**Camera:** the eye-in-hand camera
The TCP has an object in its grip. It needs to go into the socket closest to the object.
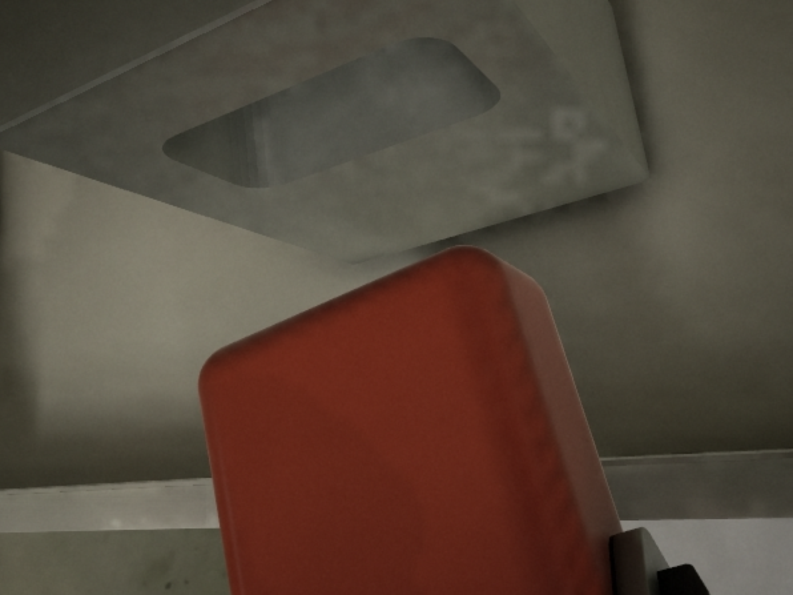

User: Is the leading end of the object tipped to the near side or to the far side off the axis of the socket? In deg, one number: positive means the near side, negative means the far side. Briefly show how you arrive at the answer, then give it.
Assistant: If it were straight, the object would be seen about 77° from end-on
It's seen about 71° from end-on
Its back end leans 77 - 71 = 6° to the near side, so its leading end points to the far side
Final answer: -6

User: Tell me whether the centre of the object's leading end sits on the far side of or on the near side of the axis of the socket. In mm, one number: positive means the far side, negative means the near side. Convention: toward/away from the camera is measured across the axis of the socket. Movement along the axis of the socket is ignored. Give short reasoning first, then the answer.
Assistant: Leading end at (362, 309), socket at (330, 125)
Gap along the axis ≈ 38.4 mm
Pushed straight in, it lands at (339, 127)
Its miss has a component of 3.2 px to the far side
Scale that way ≈ 2.18 px/mm
Offset = 3.2 / 2.18 = 1.5 mm
Final answer: 1.5

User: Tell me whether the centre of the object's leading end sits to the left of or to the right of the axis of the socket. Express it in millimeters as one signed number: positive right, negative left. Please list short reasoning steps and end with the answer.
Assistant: Leading end at (362, 309), socket at (330, 125)
Gap along the axis ≈ 38.4 mm
Pushed straight in, it lands at (339, 127)
Its miss has a component of 9.5 px right
Scale that way ≈ 4.91 px/mm
Offset = 9.5 / 4.91 = 1.9 mm
Final answer: 1.9

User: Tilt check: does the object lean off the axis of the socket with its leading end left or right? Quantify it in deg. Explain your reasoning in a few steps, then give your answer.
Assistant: Leading end at (362, 309)
50 mm back along its center line: (426, 577)
If it were straight, that would be at (396, 581)
The difference has a component of 29.6 px right
At about 5.72 px/mm, that's 29.6 / 5.72 = 5.2 mm
Its back end leans asin(5.2 / 50) = 6° that way, so its leading end points left
Final answer: 6 degrees left

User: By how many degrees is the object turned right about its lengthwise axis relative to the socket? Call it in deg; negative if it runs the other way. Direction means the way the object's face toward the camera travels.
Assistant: 0
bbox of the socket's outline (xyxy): [144, 25, 513, 193]
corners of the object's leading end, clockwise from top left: (199, 350), (464, 232), (523, 268), (287, 365)
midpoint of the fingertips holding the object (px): (459, 574)
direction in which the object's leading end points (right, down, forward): [-0.24, -0.91, 0.34]
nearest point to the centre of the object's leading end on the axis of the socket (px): (352, 308)
